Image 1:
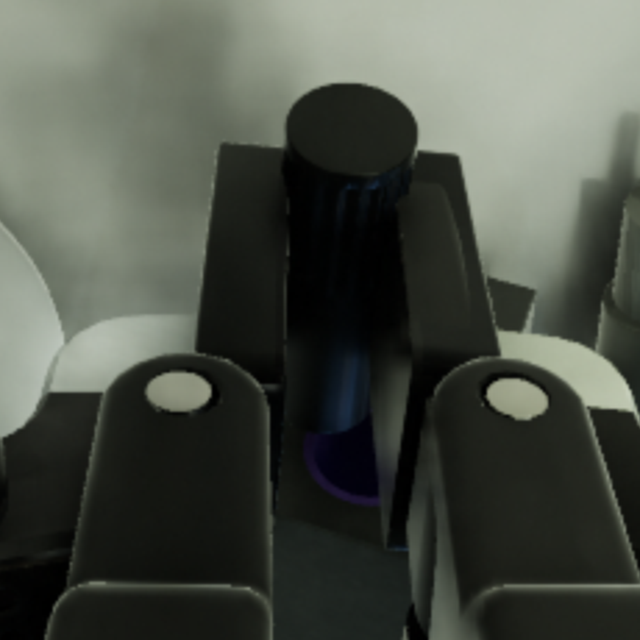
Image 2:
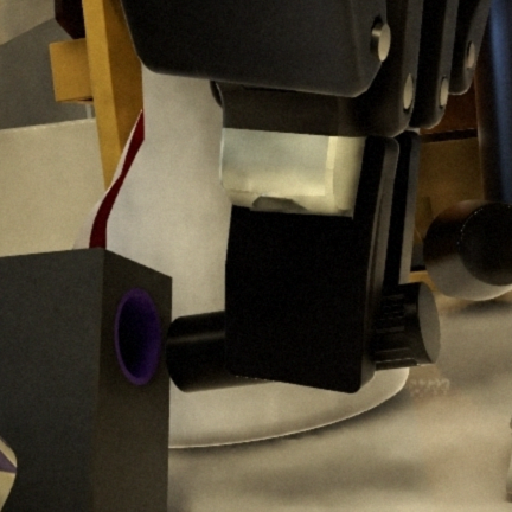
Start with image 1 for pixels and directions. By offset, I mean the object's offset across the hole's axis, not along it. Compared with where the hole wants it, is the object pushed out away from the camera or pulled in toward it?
Pushed out

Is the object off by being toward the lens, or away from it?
Away from the lens, 5 mm.

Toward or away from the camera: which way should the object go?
Toward the camera

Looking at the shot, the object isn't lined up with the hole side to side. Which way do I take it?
Right

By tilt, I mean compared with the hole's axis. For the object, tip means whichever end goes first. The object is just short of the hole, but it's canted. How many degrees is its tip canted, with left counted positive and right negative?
+3.3°

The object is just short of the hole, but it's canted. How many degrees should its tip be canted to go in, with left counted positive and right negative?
-3.3°

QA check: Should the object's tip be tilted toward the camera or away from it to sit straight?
The tip should be tilted 3.9° toward the camera.
